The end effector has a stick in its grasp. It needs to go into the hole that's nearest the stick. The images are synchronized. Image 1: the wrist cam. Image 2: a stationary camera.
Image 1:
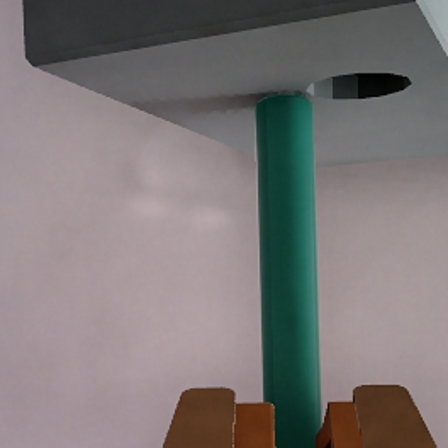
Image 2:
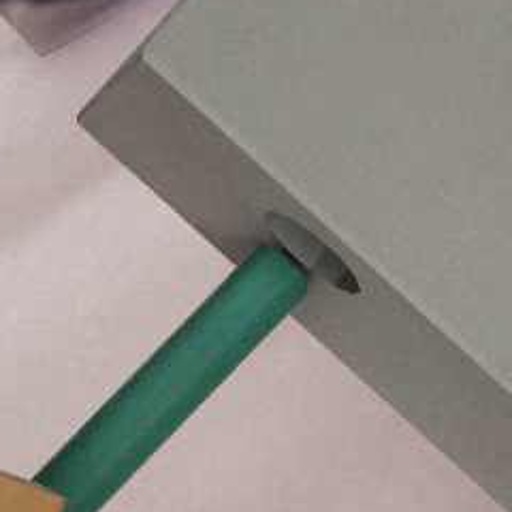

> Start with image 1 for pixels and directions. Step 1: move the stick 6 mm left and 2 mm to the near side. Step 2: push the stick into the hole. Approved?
Not yet. That move goes the wrong way. Tilt the stick's back end 3.5 degrees to the far side, pivoting on its leading end. Move the stick 6 mm right and 2 mm to the near side. Then push it straight in.
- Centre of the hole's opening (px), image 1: (358, 86)
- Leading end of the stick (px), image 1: (283, 101)
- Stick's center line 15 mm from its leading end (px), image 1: (288, 277)
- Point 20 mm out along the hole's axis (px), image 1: (366, 330)
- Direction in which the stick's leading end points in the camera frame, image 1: [-0.03, -1.00, 0.03]
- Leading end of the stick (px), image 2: (285, 266)
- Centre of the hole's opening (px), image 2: (312, 252)
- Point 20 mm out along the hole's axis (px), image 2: (124, 471)
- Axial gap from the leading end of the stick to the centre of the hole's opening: 0 mm
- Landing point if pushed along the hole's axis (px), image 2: (289, 262)
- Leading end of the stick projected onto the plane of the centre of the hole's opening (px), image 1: (283, 97)
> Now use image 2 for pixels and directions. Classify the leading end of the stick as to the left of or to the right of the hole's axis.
Left
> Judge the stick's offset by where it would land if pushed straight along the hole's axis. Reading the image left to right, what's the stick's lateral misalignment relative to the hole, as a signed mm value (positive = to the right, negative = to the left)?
-1 mm
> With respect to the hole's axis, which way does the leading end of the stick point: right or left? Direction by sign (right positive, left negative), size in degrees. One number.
3.3
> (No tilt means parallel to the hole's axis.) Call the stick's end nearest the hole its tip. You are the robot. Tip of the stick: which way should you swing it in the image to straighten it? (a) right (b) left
b
